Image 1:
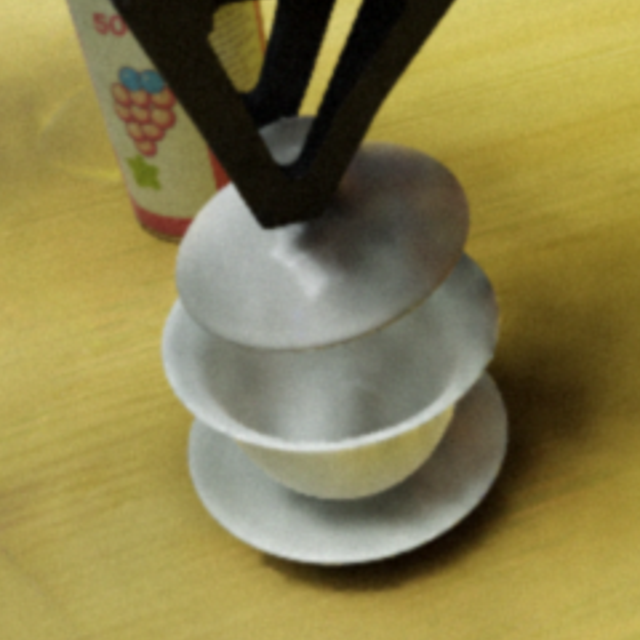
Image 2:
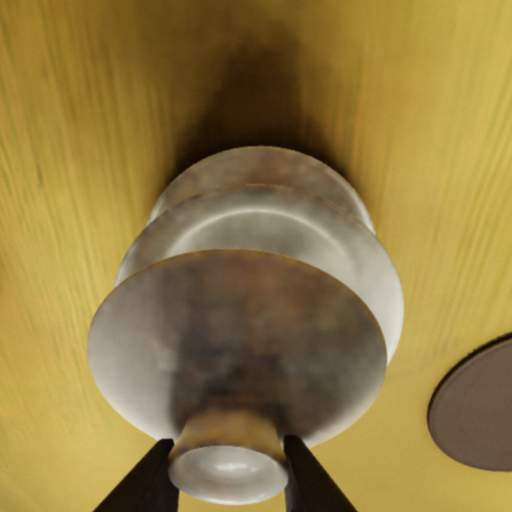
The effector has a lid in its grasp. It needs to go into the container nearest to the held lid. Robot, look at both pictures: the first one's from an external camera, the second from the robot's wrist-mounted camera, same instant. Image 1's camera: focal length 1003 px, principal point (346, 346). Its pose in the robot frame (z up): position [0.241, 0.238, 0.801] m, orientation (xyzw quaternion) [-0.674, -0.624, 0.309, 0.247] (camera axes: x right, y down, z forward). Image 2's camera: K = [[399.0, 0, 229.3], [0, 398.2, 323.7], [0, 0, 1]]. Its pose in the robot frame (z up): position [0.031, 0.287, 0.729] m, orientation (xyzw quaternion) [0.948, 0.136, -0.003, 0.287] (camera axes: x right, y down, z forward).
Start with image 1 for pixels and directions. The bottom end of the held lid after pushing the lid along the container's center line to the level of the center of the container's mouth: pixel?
(331, 308)
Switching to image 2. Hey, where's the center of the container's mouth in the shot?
(254, 331)
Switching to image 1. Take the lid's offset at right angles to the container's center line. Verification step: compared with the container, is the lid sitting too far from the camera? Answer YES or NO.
YES
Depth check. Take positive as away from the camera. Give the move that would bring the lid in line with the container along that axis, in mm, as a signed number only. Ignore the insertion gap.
-5
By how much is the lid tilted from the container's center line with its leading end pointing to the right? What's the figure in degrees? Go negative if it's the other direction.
8
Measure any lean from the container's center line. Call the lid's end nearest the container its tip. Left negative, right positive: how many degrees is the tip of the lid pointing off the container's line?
8°
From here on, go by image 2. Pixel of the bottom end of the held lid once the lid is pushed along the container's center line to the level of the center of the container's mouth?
(239, 325)
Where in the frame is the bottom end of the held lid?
(234, 372)
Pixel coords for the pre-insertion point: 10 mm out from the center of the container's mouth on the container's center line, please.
(253, 350)
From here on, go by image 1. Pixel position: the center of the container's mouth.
(329, 320)
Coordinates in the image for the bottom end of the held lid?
(320, 240)
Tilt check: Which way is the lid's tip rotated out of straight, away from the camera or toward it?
The tip is rotated 3° away from the camera.
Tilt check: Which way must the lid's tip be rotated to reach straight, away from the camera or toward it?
The tip must be rotated 3° toward the camera.
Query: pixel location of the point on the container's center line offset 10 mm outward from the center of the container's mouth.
(324, 291)
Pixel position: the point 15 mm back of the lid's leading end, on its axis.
(304, 194)
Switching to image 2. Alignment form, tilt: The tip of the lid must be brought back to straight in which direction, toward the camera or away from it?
The tip must be brought back 8° away from the camera.
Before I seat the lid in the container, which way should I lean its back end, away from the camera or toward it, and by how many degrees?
Toward the camera, by 8 degrees.
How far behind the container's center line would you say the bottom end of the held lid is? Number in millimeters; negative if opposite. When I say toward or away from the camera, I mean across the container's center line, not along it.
-2
